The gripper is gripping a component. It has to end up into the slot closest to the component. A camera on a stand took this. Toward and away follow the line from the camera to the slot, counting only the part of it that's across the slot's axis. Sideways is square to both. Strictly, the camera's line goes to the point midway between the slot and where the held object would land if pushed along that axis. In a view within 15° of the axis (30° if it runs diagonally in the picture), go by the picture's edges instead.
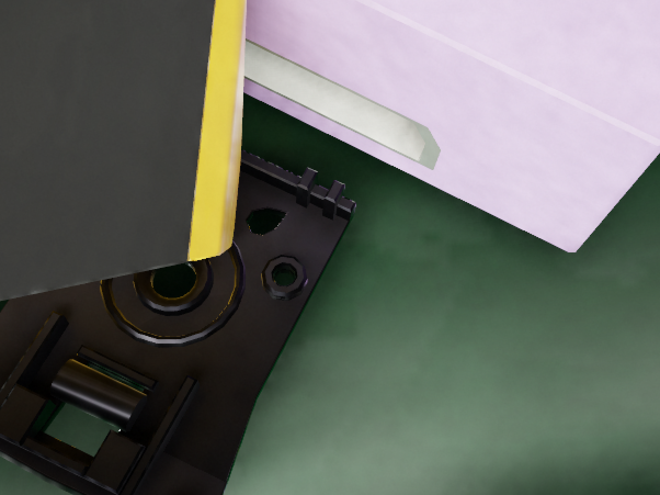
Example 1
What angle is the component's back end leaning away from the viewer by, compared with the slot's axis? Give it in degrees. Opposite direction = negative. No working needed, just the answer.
0
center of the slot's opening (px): (310, 90)
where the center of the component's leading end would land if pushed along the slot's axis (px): (282, 95)
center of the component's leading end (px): (247, 151)
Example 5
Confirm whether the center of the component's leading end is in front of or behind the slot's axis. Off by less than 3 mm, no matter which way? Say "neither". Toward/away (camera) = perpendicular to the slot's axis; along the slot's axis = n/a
behind
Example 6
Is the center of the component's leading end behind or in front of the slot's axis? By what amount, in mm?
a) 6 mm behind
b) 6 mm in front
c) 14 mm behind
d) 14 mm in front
a
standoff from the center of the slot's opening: 11 mm
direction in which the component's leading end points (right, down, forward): [0.40, -0.81, 0.43]
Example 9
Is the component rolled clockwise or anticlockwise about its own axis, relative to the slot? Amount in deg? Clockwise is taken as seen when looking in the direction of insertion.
1° anticlockwise
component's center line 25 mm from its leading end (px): (161, 291)
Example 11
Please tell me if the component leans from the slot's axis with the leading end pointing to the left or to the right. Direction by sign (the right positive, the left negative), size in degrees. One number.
-1
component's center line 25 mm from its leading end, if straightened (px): (157, 289)
